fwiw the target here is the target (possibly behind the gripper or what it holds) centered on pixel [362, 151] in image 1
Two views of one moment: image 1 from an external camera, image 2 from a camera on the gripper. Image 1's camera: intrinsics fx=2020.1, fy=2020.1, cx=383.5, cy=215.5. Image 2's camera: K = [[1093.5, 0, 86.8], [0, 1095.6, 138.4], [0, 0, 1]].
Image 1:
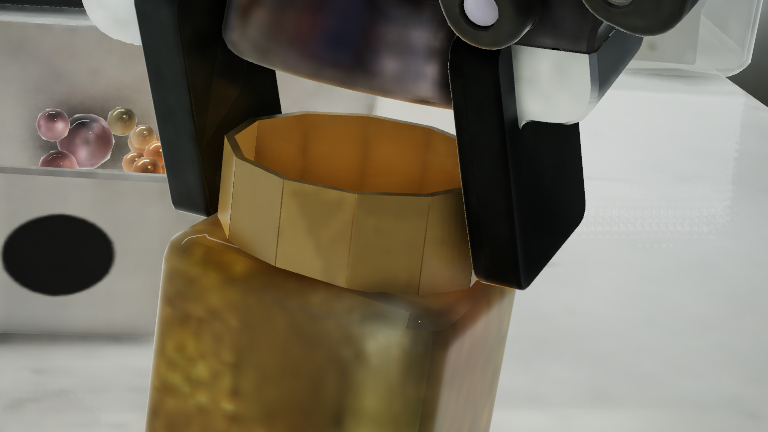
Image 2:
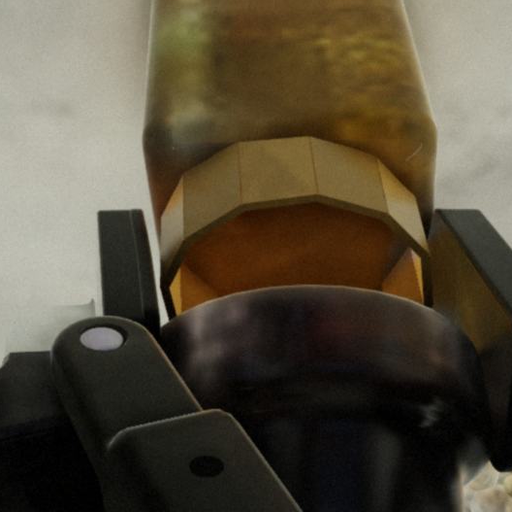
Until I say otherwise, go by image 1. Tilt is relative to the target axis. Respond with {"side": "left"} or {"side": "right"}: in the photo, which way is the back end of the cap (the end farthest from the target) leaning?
{"side": "right"}

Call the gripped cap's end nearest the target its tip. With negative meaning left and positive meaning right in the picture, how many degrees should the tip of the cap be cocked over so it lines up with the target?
4.9°

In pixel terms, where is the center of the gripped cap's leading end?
(379,83)

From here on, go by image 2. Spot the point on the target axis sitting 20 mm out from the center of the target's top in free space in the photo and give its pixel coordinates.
(309,409)

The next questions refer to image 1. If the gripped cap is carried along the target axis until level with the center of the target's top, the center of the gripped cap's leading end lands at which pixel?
(371,146)

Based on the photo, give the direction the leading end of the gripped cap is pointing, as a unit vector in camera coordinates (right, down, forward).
[-0.20, 0.97, 0.16]

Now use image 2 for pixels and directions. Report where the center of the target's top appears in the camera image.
(296,295)

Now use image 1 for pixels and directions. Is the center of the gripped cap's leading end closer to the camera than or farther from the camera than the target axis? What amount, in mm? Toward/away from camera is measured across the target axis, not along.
farther, 3.2 mm

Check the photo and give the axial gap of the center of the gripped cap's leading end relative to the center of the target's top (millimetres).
9.3 mm

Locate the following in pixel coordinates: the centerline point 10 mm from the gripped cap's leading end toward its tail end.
(393,13)

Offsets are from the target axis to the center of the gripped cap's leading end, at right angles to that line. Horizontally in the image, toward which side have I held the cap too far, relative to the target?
The right.

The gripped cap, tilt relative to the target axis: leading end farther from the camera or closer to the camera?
closer

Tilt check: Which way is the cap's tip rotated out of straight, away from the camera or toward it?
The tip is rotated 9.5° toward the camera.

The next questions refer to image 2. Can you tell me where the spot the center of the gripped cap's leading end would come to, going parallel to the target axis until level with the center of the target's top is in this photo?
(296,312)

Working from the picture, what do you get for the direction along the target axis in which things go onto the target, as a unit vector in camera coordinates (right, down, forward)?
[0.06, -0.62, 0.78]

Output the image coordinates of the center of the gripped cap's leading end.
(302,362)

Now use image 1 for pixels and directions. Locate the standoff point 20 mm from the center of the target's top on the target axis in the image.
(378,13)

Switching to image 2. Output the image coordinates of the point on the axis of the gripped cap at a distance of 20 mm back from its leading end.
(313,502)

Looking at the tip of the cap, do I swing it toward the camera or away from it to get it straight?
Away

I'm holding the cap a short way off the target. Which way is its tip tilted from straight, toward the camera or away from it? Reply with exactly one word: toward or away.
toward
